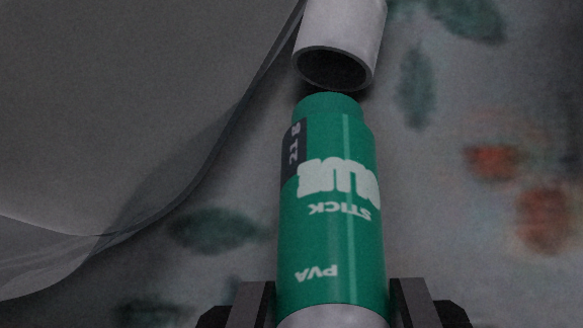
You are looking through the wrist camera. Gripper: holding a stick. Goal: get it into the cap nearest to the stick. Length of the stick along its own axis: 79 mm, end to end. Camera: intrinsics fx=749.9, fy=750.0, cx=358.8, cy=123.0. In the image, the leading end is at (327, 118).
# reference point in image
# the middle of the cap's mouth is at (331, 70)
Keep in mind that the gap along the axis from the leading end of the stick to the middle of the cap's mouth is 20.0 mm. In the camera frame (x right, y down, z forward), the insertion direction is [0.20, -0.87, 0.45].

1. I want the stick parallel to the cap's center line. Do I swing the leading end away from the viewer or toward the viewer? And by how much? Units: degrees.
Toward, 21°
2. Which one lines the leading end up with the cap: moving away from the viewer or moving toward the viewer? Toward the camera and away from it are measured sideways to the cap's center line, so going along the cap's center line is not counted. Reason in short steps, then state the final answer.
Leading end at (327, 118), cap at (331, 70)
Gap along the axis ≈ 20.0 mm
Pushed straight in, it lands at (343, 56)
Its miss has a component of 16.3 px toward the viewer
Scale that way ≈ 1.83 px/mm
Offset = 16.3 / 1.83 = 8.9 mm
Answer: Away
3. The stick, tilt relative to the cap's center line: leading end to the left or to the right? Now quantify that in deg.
Left, 10°
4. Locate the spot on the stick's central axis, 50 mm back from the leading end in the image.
(331, 275)
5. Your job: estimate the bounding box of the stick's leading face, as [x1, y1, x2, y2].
[291, 91, 364, 144]
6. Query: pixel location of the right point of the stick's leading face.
(363, 123)
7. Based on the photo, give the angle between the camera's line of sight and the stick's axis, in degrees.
43°
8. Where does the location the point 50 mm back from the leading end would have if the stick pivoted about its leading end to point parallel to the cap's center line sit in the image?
(282, 302)
